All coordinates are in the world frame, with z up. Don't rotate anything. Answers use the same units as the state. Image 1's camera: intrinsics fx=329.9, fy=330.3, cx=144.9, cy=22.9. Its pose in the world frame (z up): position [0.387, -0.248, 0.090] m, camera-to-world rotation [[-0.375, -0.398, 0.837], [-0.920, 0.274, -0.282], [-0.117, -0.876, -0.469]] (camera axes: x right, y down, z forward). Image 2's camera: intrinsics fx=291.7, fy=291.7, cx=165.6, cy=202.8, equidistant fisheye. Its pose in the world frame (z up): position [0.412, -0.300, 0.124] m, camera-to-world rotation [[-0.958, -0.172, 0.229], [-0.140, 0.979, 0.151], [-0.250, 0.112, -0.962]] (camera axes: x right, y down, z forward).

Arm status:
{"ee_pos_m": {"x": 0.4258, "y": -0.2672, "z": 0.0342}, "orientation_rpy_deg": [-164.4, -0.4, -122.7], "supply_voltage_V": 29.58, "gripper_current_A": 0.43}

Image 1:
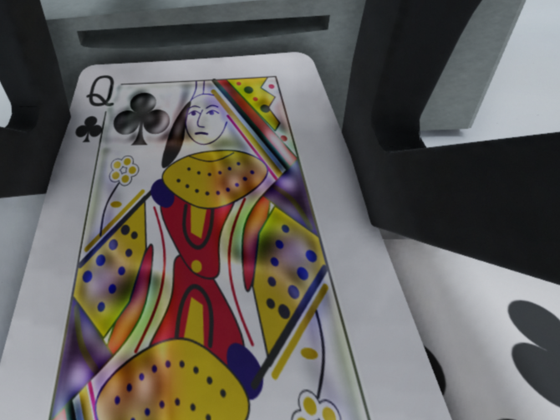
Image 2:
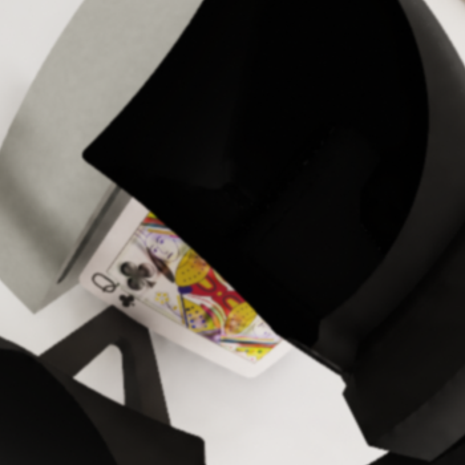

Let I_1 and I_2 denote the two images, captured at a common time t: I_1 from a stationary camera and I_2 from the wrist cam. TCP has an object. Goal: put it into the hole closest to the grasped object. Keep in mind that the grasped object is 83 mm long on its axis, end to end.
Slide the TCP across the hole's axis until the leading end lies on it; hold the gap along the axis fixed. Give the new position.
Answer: {"x": 0.4247, "y": -0.2693, "z": 0.0390}
